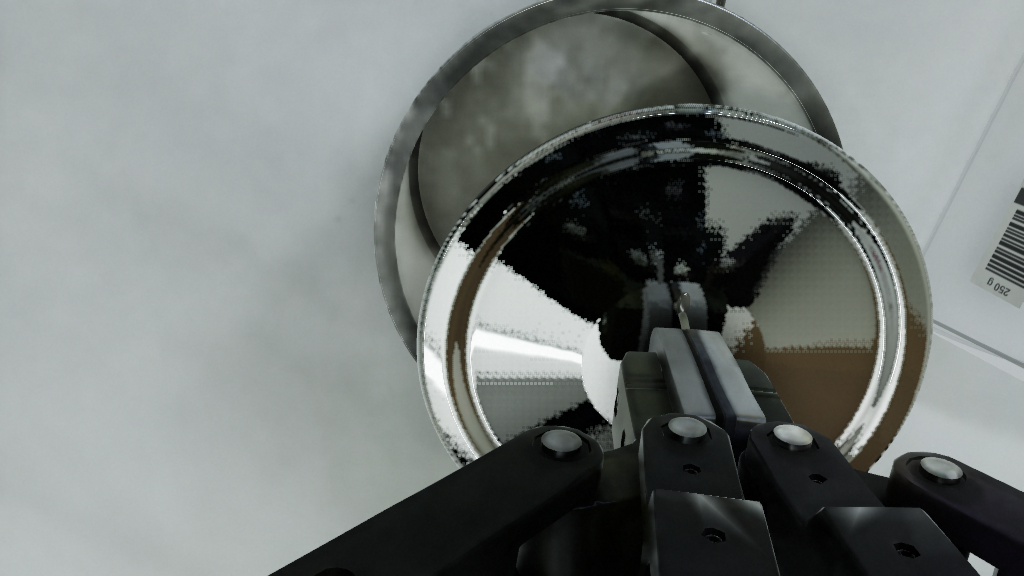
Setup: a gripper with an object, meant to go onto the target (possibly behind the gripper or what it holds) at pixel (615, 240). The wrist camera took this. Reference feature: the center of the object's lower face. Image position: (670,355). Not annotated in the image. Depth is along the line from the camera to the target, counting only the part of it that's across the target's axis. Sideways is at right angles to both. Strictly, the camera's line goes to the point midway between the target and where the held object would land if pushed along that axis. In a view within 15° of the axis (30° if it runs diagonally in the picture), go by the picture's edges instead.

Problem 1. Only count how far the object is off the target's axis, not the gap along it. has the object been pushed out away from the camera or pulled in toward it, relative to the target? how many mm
pushed out away from the camera, 23 mm
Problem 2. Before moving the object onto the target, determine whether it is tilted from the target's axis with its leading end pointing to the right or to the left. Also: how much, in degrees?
7° right
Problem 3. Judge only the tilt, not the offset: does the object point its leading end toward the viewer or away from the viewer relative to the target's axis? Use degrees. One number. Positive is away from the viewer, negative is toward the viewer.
-2
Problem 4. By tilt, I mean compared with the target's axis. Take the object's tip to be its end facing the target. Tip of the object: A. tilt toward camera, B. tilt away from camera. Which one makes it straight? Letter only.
B
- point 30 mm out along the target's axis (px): (647,289)
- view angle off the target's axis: 19°
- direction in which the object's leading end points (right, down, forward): [0.02, -0.42, 0.91]
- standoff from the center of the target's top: 11 mm
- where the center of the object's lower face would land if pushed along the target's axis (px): (658,335)
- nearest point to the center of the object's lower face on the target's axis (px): (625,255)
